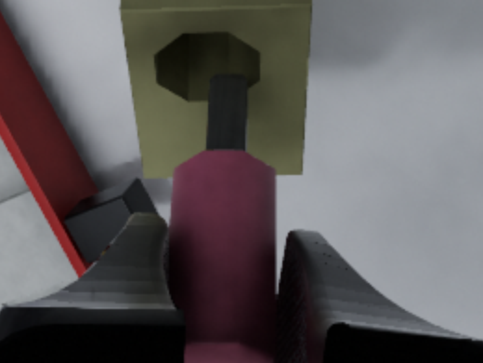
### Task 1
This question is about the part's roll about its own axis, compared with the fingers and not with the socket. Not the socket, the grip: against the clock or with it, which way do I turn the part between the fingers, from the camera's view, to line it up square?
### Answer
with
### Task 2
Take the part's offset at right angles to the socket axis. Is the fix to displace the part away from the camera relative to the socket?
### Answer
No
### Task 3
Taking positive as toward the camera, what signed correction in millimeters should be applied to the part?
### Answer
+4 mm
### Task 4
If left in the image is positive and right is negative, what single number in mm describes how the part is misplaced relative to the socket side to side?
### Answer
-5 mm
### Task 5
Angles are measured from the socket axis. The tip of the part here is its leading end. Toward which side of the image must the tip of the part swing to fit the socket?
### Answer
Left
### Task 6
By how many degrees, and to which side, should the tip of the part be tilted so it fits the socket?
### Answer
3.1° to the left
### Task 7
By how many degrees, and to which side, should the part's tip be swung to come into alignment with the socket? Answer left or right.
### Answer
3.1 degrees, left
